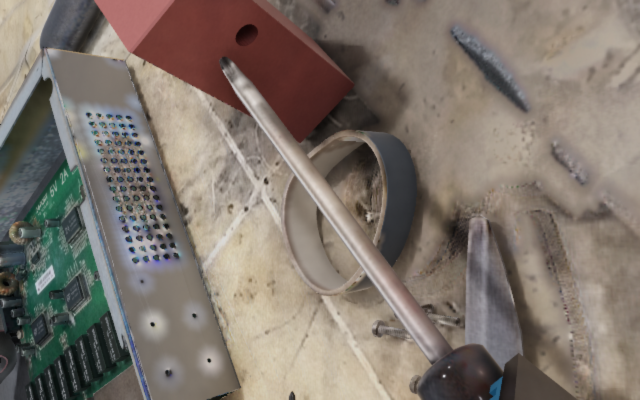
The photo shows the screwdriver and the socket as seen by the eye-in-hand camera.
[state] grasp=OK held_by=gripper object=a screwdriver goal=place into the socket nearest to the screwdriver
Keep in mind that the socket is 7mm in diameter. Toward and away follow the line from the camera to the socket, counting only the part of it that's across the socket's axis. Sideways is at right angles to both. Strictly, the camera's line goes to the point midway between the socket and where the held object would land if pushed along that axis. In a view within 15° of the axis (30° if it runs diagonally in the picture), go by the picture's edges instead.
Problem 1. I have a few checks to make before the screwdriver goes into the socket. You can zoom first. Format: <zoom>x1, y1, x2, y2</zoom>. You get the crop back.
<zoom>160, 0, 300, 140</zoom>
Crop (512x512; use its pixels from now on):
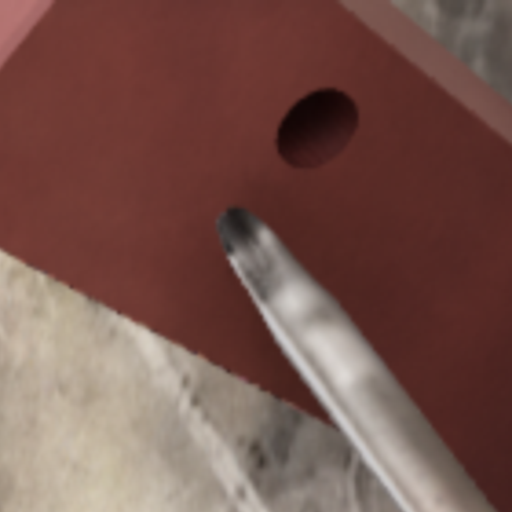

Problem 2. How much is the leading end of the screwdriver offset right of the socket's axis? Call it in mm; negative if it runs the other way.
-9.3

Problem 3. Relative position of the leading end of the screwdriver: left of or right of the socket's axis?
Left

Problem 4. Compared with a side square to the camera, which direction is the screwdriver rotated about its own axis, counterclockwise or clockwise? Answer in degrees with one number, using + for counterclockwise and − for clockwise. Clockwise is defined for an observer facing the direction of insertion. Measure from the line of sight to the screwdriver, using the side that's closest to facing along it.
-1

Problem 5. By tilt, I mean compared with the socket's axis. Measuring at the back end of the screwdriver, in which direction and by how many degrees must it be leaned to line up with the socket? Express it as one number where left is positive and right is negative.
-2°

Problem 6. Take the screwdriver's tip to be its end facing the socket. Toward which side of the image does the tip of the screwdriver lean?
Right

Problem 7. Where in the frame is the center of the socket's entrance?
(317, 129)

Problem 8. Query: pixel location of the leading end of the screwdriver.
(226, 213)

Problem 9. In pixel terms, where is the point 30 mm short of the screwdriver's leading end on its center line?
(421, 480)

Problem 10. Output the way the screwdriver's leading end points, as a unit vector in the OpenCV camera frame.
[-0.52, -0.72, 0.47]

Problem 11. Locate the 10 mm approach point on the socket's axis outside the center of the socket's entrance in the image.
(382, 204)

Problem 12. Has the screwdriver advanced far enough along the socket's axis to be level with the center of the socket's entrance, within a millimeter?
No

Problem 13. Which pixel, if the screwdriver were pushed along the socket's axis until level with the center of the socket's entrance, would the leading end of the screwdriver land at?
(201, 181)

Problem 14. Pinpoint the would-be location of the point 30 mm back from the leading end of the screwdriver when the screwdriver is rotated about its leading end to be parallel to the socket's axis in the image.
(430, 469)

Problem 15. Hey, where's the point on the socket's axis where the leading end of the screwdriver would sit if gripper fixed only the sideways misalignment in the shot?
(343, 160)
